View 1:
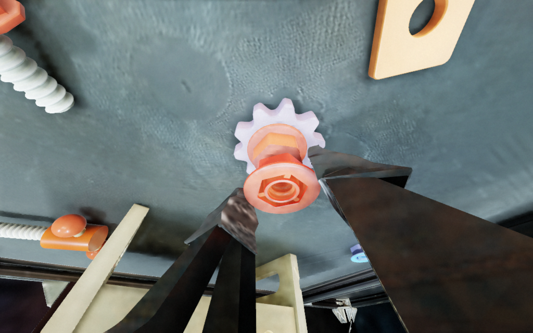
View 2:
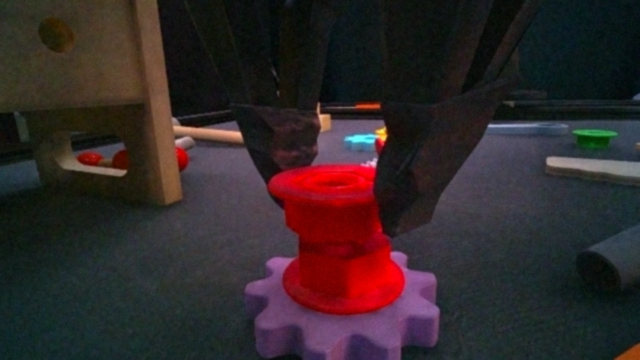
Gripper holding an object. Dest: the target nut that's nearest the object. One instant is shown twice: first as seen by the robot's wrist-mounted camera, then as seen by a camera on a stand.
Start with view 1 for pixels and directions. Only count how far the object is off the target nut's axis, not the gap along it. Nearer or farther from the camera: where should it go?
nearer

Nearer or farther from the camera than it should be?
farther
